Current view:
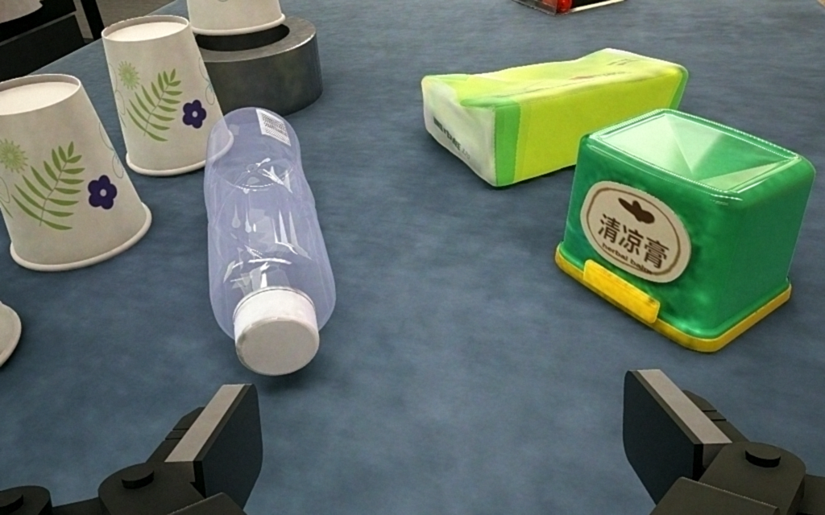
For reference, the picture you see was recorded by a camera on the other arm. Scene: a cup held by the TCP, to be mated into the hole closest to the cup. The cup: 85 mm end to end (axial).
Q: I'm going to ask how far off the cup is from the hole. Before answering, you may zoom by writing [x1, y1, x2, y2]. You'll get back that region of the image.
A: [130, 0, 340, 210]
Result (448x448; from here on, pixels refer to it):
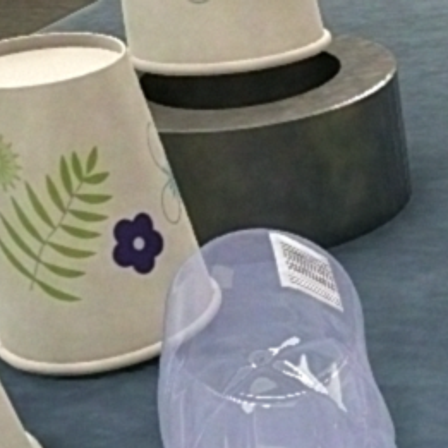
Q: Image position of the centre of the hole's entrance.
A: (236, 75)
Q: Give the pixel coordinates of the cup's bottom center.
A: (226, 52)
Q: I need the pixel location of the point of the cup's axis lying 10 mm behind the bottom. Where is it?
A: (220, 23)
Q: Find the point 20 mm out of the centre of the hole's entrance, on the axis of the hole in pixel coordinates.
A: (225, 19)
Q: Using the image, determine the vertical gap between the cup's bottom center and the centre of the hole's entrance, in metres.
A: 0.0094 m
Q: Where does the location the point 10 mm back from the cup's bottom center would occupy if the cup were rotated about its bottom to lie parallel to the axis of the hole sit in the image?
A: (220, 24)
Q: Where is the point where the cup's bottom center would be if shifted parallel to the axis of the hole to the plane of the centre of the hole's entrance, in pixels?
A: (231, 78)
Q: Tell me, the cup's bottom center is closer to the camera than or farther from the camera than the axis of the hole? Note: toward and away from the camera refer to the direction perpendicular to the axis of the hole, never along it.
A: closer
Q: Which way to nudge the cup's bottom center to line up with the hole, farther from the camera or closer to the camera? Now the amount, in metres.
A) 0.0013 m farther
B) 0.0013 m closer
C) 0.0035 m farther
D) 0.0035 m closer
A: C
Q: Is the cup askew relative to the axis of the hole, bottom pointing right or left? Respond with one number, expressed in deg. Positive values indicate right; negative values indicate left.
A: -0.7
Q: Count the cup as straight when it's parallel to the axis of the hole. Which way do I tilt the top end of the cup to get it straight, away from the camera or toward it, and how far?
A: Toward the camera, 4.0 degrees
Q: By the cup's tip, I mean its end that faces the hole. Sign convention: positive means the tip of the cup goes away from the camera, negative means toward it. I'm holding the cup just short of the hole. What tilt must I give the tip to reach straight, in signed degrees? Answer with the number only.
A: 4.0
